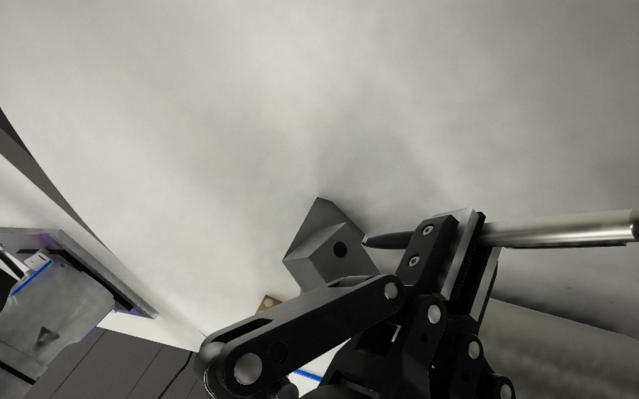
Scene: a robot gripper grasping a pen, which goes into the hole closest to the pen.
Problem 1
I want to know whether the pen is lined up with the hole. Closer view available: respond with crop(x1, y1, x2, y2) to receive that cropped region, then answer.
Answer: crop(320, 190, 420, 290)
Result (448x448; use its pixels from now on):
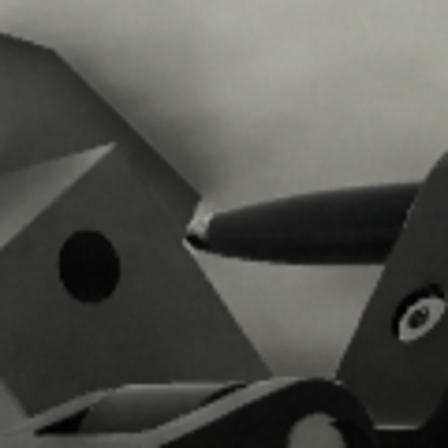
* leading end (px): [194, 235]
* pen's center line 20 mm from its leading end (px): [291, 229]
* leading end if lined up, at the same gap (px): [187, 250]
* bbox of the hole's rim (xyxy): [58, 229, 120, 304]
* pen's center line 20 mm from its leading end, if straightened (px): [297, 217]
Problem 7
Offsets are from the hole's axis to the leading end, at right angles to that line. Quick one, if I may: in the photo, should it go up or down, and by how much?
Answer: Down, 2 mm
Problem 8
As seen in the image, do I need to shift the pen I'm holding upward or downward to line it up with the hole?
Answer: downward
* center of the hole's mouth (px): [89, 266]
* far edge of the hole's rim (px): [119, 261]
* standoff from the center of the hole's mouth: 23 mm
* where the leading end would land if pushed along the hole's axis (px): [96, 253]
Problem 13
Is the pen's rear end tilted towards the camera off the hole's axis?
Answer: yes
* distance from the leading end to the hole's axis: 2 mm
